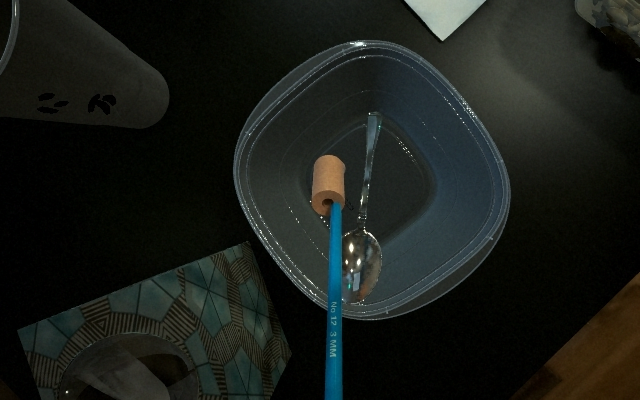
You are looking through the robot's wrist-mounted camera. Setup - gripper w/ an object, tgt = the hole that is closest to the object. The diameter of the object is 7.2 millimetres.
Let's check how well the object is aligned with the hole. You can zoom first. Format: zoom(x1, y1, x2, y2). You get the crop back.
zoom(290, 170, 390, 270)
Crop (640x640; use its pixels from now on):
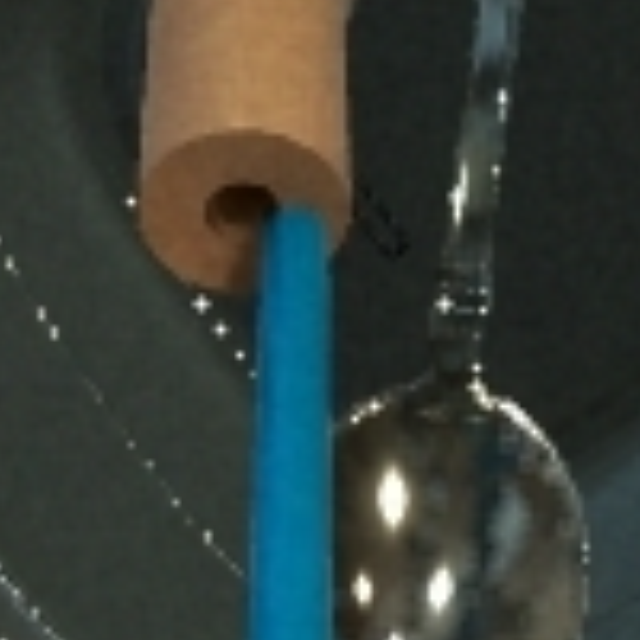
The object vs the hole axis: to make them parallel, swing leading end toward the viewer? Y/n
yes
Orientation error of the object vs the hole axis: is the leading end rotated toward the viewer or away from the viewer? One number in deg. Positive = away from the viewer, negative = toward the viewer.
4
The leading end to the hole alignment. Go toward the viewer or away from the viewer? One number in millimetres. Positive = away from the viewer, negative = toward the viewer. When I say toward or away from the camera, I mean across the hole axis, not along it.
-1
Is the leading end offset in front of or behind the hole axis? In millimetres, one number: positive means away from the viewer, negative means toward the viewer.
1
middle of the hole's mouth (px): (243, 213)
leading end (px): (295, 230)
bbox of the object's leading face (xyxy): [262, 203, 328, 257]
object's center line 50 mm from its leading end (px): (291, 545)
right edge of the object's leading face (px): (328, 230)
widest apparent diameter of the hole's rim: 78 px
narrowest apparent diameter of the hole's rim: 61 px
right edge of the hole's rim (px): (282, 213)
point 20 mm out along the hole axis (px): (241, 335)
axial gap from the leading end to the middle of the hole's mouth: 2 mm
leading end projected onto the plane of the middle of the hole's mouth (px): (295, 217)
